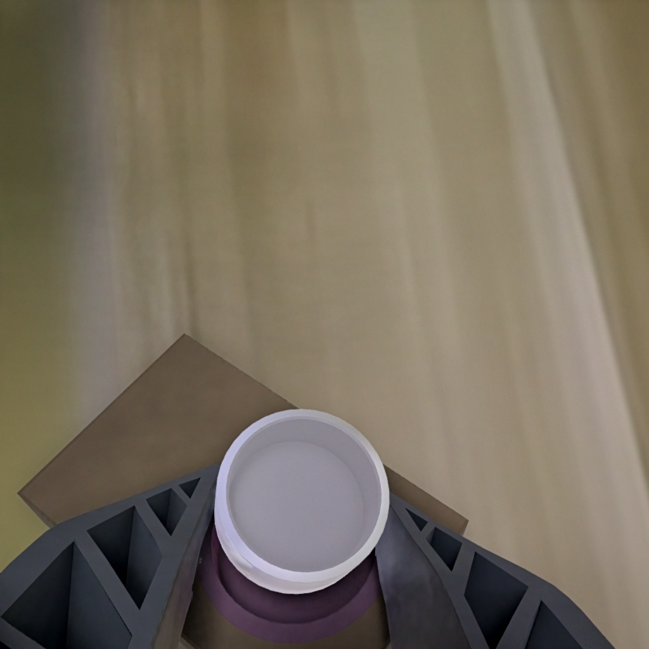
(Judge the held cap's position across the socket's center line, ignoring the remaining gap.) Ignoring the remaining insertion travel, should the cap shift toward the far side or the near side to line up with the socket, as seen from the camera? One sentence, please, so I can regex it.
It should shift toward the near side.

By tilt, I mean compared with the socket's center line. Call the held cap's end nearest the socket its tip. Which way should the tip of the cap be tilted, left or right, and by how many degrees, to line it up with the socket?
Right, 9 degrees

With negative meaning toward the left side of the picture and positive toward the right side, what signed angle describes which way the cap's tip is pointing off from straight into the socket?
-9°

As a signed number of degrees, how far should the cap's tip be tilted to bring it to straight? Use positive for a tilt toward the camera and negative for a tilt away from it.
+10°

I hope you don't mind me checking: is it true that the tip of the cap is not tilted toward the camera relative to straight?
Yes

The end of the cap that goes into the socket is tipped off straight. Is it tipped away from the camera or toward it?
away

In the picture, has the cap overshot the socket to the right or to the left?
It has overshot to the right.

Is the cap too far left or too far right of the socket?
right
